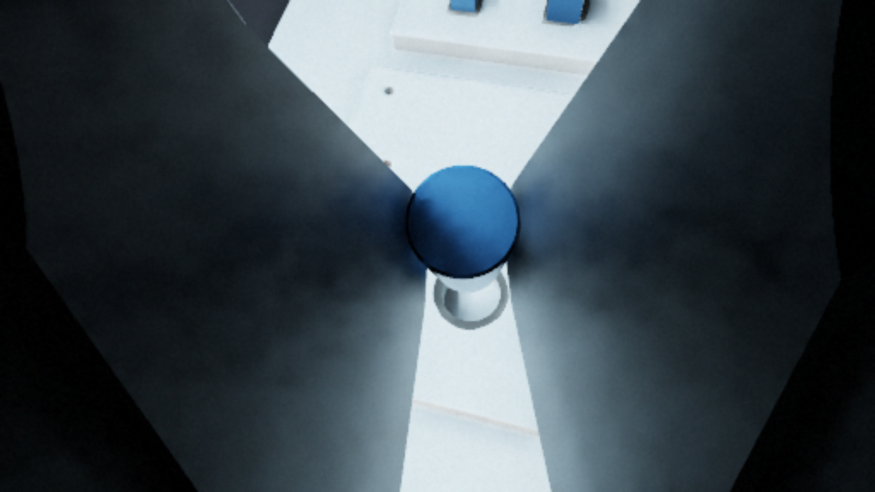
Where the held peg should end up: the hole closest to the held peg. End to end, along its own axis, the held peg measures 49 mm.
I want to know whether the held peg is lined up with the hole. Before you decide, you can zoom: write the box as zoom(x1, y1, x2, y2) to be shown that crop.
zoom(200, 0, 610, 410)
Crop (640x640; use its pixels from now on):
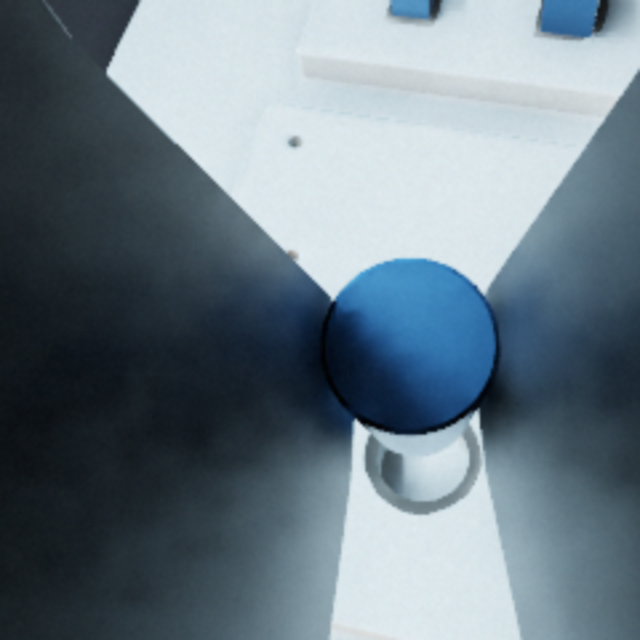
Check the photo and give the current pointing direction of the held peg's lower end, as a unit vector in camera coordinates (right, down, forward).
[0.07, 0.12, 0.99]
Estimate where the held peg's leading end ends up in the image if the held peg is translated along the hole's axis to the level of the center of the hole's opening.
(425, 480)
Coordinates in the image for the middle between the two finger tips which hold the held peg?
(405, 352)
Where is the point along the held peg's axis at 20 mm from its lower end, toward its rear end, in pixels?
(414, 385)
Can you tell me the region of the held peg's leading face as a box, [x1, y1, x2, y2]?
[362, 348, 471, 456]
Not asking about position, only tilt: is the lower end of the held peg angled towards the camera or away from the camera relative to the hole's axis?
away
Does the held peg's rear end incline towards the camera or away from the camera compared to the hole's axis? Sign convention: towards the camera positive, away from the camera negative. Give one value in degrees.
17
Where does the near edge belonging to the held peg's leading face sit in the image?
(423, 456)
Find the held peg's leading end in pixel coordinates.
(417, 401)
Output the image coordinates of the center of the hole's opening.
(422, 456)
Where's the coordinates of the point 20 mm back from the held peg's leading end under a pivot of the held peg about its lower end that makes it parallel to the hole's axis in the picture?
(410, 339)
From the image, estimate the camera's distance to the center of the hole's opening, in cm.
15.9 cm
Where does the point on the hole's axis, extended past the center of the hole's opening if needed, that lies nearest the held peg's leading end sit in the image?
(413, 373)
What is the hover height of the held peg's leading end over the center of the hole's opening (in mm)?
38
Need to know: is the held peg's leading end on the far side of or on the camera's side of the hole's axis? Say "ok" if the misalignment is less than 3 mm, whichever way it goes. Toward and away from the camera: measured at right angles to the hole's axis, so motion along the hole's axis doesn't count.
camera's side
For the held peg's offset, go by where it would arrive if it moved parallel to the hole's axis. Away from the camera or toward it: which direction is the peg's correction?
Away from the camera.
